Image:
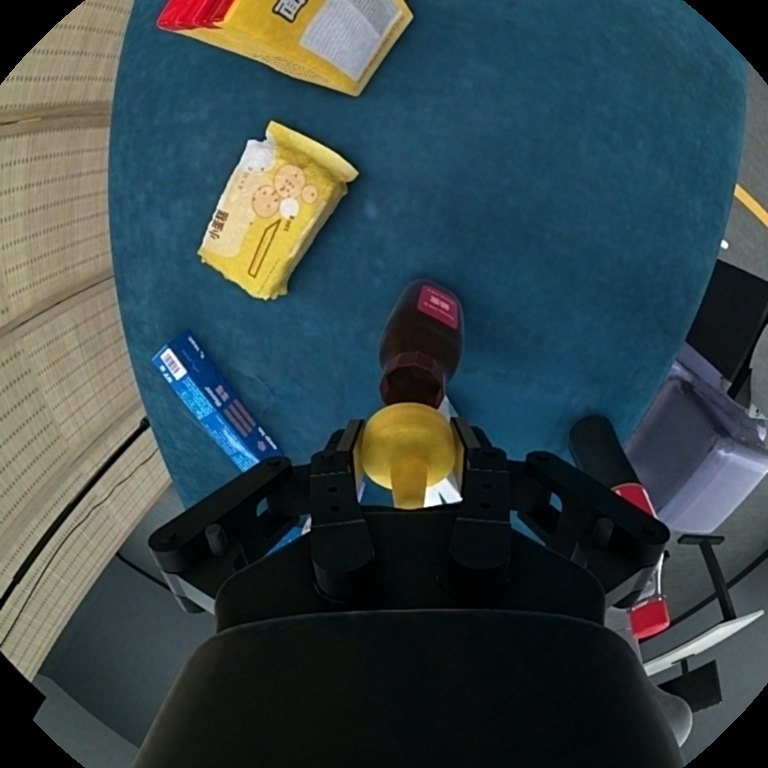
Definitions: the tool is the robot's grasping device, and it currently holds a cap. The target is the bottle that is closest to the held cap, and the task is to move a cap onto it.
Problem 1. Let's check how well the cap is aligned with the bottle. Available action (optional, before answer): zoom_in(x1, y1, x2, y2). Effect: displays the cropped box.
zoom_in(270, 300, 520, 550)
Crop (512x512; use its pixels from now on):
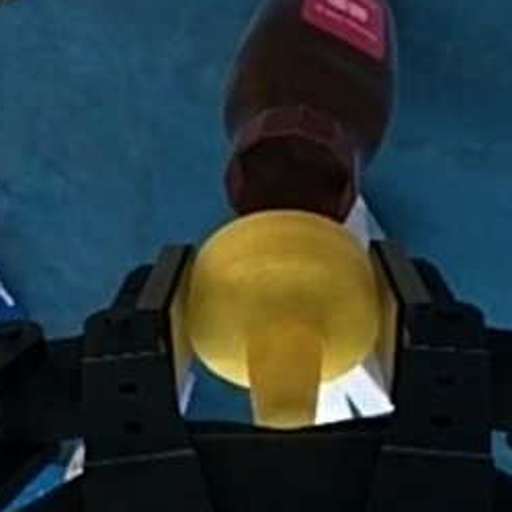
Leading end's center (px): [282, 282]
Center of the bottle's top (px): [290, 189]
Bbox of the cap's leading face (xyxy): [192, 209, 372, 343]
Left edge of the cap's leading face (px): [192, 272]
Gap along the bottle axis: 31.4 mm
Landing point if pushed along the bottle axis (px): [297, 204]

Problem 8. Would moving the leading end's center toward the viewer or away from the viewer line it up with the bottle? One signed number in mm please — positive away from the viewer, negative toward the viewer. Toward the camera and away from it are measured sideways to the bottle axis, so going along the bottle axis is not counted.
-4.2

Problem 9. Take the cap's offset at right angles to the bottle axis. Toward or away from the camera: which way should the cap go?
Toward the camera

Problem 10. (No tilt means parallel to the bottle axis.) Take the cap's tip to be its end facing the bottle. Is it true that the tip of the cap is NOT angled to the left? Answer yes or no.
no

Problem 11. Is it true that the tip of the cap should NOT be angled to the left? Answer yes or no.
yes

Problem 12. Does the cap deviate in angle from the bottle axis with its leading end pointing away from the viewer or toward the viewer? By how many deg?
0 degrees
